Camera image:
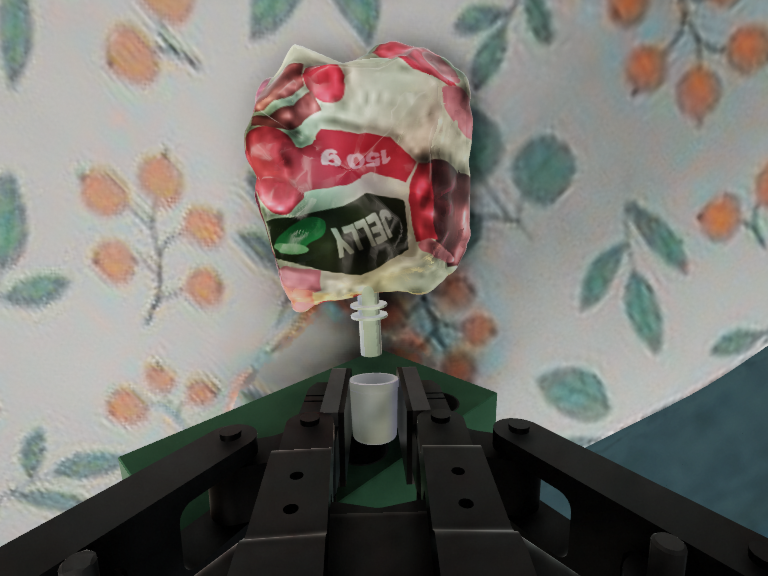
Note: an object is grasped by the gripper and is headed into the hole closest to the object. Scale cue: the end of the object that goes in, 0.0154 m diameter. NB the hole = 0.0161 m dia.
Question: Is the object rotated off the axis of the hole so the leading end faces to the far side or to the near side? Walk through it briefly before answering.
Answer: Leading end at [375, 438]
20 mm back along its center line: [373, 378]
If it were straight, that would be at [373, 383]
The difference has a component of 6.3 px to the far side
At about 1.43 px/mm, that's 6.3 / 1.43 = 4.4 mm
Its rear end leans asin(4.4 / 20) = 13° that way, so its leading end points to the near side
=> Near side

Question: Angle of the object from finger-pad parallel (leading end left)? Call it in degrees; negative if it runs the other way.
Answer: -1

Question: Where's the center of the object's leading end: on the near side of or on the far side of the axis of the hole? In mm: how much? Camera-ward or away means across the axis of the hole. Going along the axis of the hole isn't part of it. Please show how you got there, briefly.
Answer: Leading end at [375, 438], hole at [362, 448]
Gap along the axis ≈ 2.7 mm
Pushed straight in, it lands at [375, 445]
Its miss has a component of 2.9 px to the far side
Scale that way ≈ 1.84 px/mm
Offset = 2.9 / 1.84 = 1.6 mm
=> Far side, 1.6 mm
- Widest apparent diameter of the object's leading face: 44 px
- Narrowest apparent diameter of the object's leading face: 17 px
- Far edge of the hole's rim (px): [362, 434]
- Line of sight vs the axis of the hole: 55°
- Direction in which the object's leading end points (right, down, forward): [0.02, 1.00, 0.04]
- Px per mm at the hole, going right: 3.0
